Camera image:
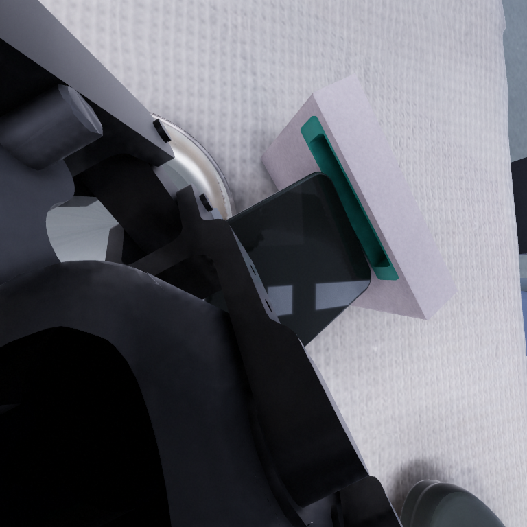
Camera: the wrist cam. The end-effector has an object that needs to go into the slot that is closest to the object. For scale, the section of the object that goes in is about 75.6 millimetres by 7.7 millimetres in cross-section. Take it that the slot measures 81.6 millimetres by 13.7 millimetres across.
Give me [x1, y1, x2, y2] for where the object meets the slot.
[160, 60, 450, 350]
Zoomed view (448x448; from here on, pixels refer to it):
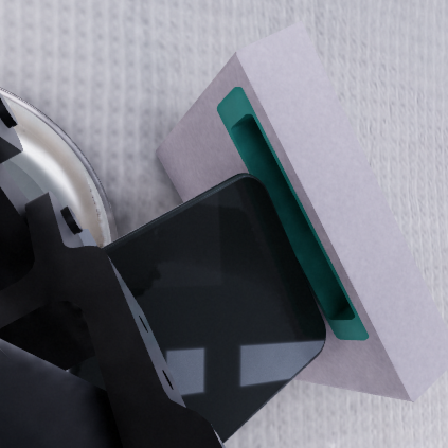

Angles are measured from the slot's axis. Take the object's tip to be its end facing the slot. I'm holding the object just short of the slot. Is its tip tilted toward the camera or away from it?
Away from the camera.

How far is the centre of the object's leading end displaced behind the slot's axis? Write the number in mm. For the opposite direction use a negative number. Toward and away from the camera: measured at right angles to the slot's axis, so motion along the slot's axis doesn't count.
10

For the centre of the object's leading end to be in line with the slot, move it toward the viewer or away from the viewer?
Toward

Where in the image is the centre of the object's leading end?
[291, 258]

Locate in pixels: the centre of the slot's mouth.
[293, 224]

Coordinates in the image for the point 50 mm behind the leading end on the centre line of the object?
[197, 327]

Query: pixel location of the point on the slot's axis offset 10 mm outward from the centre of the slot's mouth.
[273, 237]

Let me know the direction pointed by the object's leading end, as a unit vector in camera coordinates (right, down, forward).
[0.76, -0.51, 0.40]

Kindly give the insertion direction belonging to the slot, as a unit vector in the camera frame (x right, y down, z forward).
[0.79, -0.53, 0.30]

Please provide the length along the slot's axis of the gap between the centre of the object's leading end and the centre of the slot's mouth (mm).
1 mm

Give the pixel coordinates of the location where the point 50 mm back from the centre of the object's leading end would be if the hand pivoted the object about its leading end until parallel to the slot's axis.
[191, 329]

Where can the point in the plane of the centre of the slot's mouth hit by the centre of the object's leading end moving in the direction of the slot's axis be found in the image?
[294, 257]

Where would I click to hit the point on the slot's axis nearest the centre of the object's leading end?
[290, 226]
